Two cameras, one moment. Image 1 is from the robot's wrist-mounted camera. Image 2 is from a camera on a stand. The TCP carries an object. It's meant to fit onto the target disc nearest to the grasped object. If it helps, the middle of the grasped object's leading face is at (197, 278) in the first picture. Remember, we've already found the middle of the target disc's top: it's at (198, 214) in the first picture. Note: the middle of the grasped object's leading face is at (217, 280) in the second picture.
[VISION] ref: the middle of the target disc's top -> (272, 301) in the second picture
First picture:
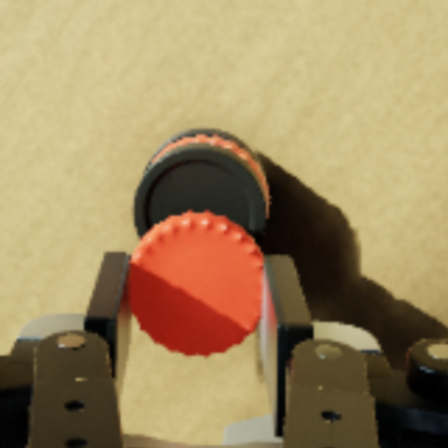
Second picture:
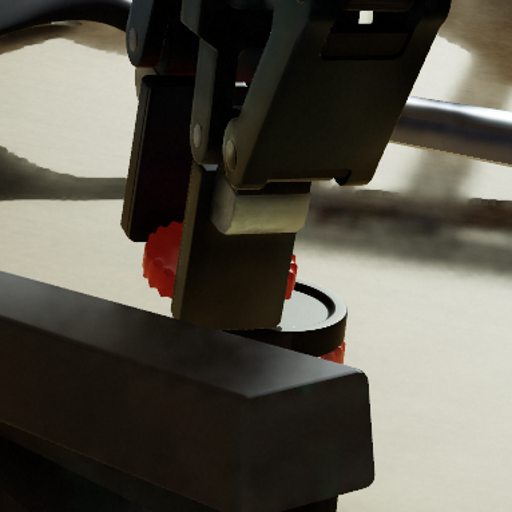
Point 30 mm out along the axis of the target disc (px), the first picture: (182, 262)
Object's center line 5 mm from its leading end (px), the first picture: (197, 287)
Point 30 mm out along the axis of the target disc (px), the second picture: (287, 168)
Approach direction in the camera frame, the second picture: [-0.11, 0.91, 0.40]
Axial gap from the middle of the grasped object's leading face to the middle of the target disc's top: 5.7 mm
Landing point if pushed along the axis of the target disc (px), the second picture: (215, 305)
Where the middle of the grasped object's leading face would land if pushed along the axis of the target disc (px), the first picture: (200, 268)
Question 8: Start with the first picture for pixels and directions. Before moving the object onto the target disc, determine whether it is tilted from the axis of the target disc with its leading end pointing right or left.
Left
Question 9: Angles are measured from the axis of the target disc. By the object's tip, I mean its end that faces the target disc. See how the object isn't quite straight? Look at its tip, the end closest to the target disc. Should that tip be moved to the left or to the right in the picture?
Right
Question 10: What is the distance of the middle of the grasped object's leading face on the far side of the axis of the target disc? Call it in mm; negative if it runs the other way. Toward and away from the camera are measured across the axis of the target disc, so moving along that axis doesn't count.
12.4
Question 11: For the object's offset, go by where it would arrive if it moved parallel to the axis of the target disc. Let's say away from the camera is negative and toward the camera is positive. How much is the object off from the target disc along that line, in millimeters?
-12.4 mm
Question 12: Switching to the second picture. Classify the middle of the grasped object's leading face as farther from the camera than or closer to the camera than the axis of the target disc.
Closer
